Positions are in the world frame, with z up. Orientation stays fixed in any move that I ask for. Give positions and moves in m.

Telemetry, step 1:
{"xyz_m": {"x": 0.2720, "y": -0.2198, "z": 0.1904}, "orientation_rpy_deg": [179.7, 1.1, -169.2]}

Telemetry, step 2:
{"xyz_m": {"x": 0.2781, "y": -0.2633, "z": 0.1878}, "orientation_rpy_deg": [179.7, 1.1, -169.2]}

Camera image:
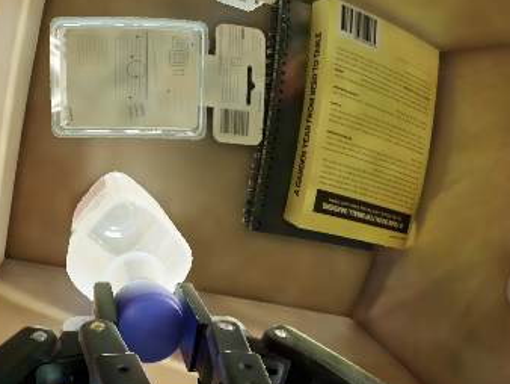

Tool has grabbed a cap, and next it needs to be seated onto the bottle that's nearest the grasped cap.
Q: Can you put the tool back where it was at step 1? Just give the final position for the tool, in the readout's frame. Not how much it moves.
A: {"x": 0.2720, "y": -0.2198, "z": 0.1904}
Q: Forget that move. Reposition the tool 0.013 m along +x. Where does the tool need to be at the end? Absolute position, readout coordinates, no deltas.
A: {"x": 0.2911, "y": -0.2633, "z": 0.1878}
